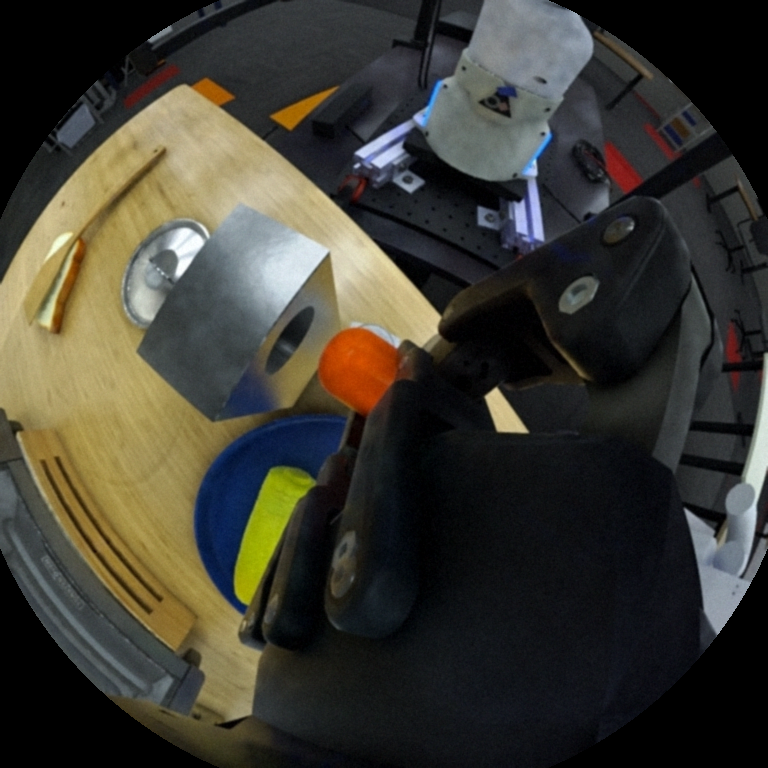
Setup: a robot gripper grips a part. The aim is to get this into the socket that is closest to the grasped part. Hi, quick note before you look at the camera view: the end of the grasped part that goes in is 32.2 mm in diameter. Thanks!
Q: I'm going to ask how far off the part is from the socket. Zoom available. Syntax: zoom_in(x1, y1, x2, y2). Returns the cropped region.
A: zoom_in(250, 230, 440, 420)
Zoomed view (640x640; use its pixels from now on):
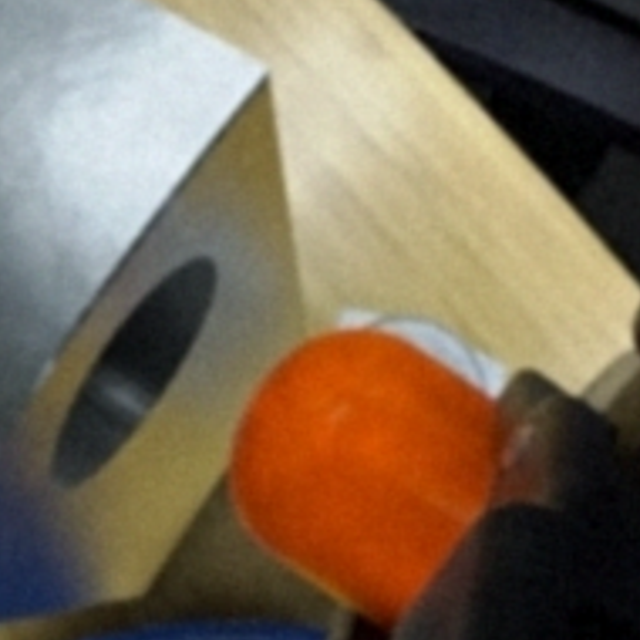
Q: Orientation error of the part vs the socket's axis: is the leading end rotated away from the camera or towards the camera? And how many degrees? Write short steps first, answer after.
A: If it were straight, the part would be seen about 80° from end-on
It's seen about 82° from end-on
Its tail end leans 82 - 80 = 2° away from the camera, so its leading end points towards the camera
Answer: 2° towards
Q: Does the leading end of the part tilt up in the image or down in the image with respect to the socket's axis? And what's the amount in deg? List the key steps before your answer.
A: Leading end at [257, 391]
30 mm back along its center line: [452, 523]
If it were straight, that would be at [453, 522]
The difference has a component of 0.9 px down in the image
At about 7.86 px/mm, that's 0.9 / 7.86 = 0.1 mm
Its tail end leans asin(0.1 / 30) = 0° that way
Answer: 0°
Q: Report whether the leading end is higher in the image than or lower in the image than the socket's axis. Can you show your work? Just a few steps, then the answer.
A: Leading end at [257, 391], socket at [137, 374]
Gap along the axis ≈ 15.2 mm
Pushed straight in, it lands at [162, 328]
Its miss has a component of 52.5 px up in the image
Scale that way ≈ 7.7 px/mm
Offset = 52.5 / 7.7 = 6.8 mm
Answer: higher
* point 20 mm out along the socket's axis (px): [260, 458]
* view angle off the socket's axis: 74°
